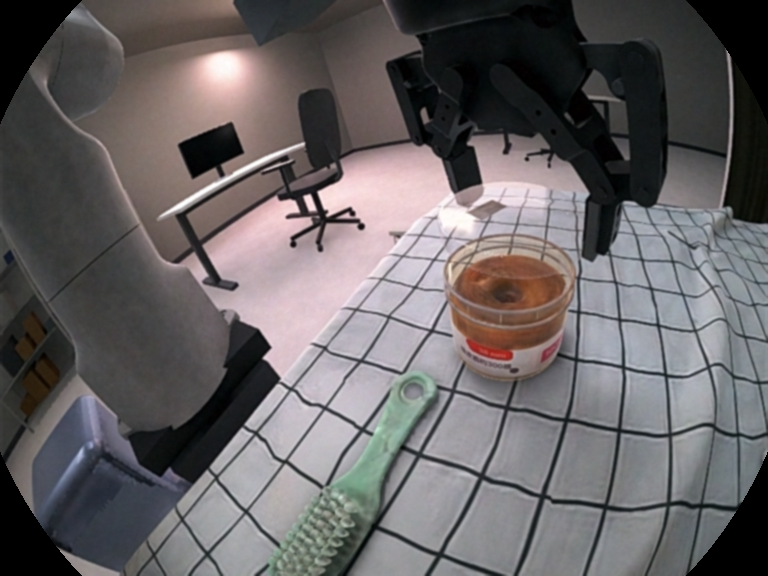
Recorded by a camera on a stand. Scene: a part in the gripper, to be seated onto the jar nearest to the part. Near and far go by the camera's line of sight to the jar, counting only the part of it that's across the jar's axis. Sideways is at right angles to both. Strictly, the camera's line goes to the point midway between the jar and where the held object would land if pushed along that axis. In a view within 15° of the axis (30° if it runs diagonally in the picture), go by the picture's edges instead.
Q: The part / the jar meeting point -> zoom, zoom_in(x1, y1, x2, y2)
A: zoom_in(360, 150, 610, 400)
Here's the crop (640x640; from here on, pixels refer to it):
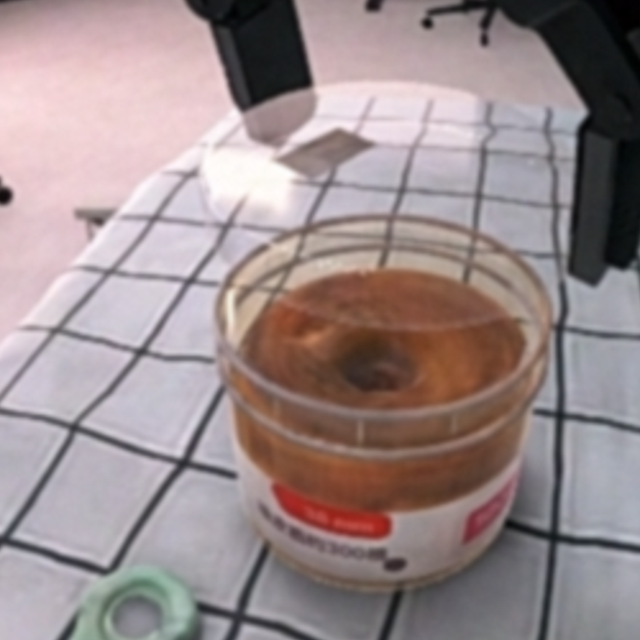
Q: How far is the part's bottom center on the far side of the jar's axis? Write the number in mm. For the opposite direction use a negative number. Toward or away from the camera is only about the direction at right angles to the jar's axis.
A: +2.4
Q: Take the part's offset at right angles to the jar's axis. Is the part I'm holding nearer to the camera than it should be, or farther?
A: It's farther than it should be.
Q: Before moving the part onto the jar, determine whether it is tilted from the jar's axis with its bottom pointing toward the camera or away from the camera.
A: Away
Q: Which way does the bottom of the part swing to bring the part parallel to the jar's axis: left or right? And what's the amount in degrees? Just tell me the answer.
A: 3 degrees right
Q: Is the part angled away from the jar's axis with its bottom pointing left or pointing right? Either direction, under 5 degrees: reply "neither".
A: neither
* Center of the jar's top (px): (382, 294)
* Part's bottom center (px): (392, 202)
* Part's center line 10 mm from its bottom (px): (393, 163)
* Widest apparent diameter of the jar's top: 342 px
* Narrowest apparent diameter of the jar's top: 205 px
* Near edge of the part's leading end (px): (394, 330)
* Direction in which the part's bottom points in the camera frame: [0.23, 0.73, 0.65]
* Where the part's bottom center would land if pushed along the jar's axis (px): (393, 289)
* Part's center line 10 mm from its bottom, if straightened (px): (391, 161)
